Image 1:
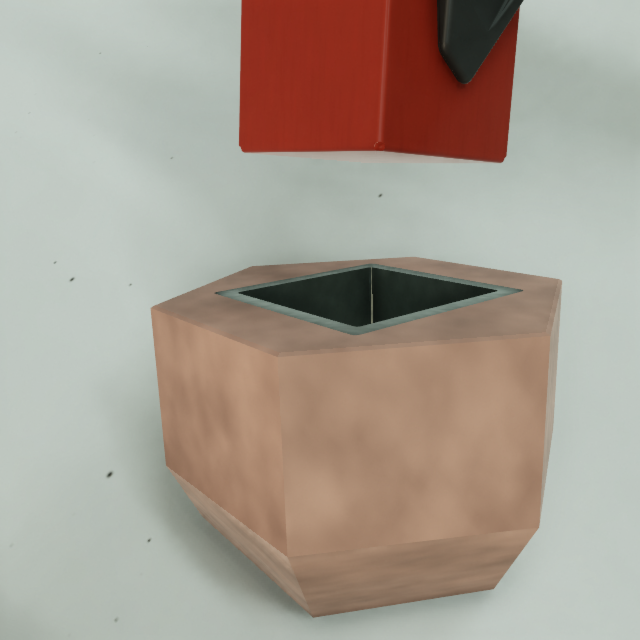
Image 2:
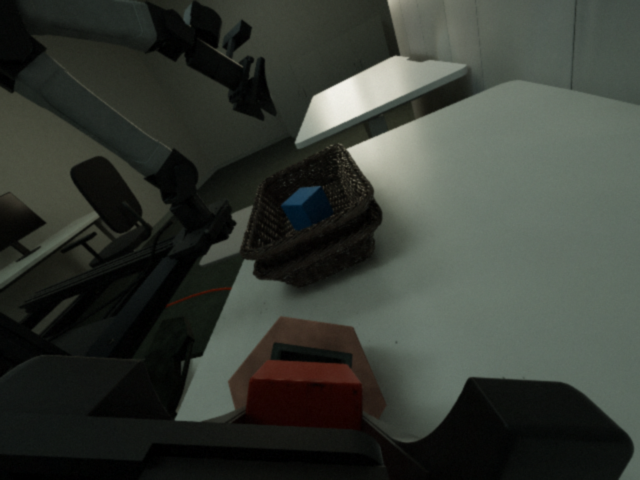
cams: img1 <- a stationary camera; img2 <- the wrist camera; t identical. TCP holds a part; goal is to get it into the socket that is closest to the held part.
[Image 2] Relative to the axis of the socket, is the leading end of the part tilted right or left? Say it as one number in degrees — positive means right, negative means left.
0.1
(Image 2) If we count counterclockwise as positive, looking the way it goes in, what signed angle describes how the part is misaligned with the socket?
4.8°
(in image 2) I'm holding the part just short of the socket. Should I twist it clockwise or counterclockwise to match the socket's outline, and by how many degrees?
Clockwise, 4.8 degrees.
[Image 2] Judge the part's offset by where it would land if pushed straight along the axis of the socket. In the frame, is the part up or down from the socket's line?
It's down from the line in the frame.
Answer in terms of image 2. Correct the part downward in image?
No
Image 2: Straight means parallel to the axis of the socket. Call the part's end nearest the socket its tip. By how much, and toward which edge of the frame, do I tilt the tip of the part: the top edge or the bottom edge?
5.9° toward the bottom edge
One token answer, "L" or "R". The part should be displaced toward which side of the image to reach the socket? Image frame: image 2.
R
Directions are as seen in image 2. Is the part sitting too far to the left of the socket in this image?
Yes
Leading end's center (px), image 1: (371, 158)
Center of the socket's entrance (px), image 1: (365, 291)
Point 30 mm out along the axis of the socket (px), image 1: (363, 179)
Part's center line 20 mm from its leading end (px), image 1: (376, 77)
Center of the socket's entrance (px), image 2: (306, 393)
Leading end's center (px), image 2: (304, 407)
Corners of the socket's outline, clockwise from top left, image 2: (278, 349), (345, 359), (338, 441), (264, 430)
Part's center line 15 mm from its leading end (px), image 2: (304, 417)
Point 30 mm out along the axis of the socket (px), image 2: (306, 401)
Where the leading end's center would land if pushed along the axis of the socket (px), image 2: (305, 397)
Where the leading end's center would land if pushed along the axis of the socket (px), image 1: (373, 290)
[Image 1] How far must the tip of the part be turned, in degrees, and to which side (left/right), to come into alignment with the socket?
3.8 degrees, right
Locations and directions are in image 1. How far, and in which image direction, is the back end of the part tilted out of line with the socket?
3.8° to the right
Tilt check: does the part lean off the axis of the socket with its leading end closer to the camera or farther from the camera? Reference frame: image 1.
Closer
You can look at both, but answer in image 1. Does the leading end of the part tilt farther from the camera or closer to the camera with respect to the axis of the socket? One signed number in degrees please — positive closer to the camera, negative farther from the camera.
4.4
